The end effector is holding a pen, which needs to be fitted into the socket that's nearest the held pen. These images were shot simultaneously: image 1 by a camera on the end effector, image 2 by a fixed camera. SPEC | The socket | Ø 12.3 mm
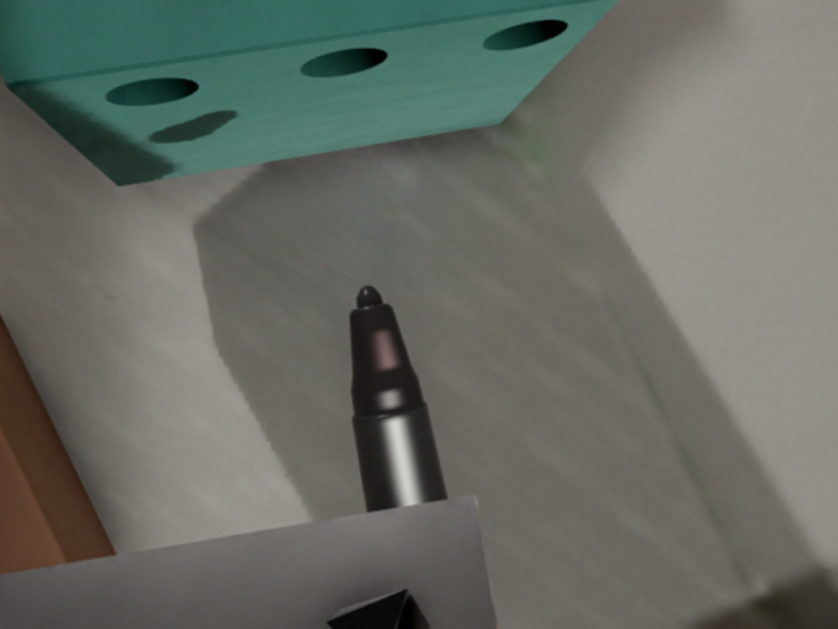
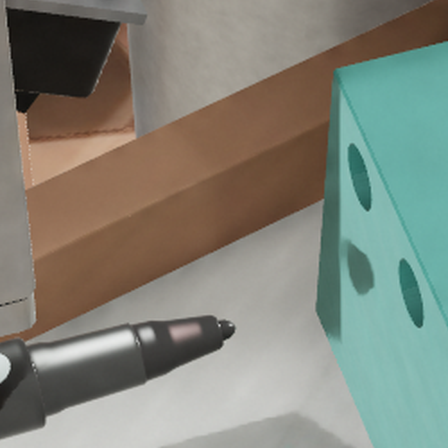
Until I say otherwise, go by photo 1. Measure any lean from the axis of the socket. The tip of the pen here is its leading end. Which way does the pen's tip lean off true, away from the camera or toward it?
Toward
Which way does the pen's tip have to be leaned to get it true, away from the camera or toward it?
Away
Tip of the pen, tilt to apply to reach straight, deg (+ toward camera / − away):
-1.8°
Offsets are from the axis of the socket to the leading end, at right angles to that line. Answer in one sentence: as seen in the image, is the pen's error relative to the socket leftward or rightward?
Its error is leftward.
